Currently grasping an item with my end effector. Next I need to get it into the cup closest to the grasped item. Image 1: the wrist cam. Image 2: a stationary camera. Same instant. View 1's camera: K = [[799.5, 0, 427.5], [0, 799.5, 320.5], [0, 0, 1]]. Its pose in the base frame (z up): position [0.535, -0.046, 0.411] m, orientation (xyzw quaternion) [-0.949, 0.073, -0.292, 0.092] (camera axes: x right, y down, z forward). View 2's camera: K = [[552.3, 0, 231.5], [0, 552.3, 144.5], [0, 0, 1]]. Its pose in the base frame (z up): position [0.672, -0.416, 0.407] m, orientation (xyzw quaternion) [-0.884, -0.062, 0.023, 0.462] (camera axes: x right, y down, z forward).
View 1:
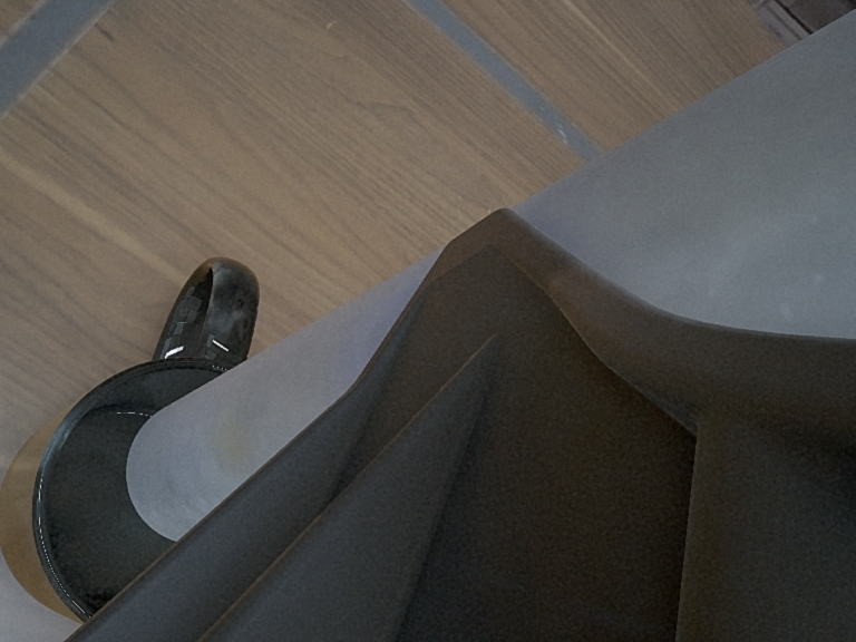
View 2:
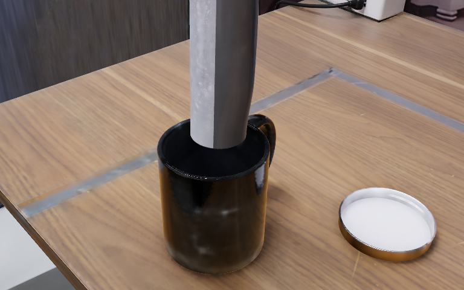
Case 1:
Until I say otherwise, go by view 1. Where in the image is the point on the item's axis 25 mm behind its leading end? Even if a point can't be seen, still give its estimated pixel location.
(227, 461)
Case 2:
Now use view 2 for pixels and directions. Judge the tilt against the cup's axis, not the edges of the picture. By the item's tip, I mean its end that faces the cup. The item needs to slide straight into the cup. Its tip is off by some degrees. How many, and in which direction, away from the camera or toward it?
2 degrees, toward the camera.
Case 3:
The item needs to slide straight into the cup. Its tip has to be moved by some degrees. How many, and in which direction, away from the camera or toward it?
2 degrees, away from the camera.
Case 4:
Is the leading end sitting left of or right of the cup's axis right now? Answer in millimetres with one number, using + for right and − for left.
3.7
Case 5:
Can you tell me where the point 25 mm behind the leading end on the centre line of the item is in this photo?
(219, 107)
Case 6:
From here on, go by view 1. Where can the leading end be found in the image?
(200, 470)
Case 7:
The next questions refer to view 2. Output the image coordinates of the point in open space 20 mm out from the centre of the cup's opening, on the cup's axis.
(213, 123)
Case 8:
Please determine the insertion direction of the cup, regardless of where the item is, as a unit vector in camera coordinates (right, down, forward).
[-0.02, 0.82, 0.57]
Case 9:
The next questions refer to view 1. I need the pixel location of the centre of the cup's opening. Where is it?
(191, 497)
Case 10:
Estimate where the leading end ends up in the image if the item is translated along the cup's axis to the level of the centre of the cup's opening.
(195, 471)
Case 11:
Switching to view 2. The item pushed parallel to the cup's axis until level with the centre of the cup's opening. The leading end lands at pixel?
(218, 139)
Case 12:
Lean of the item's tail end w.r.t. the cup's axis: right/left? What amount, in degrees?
1° right
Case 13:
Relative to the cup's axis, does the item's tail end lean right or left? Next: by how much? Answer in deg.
1° right
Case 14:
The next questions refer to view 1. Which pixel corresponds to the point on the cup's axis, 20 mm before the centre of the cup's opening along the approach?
(211, 494)
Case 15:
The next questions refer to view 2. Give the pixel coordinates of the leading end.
(218, 134)
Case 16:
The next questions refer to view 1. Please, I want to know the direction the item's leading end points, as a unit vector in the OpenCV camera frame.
[-0.55, 0.25, 0.80]
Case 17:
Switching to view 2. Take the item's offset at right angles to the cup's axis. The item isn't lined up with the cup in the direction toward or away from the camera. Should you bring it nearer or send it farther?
Nearer
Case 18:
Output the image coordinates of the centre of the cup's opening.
(213, 144)
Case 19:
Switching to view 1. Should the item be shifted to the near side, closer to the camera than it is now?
Yes
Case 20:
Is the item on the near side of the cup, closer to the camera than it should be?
No
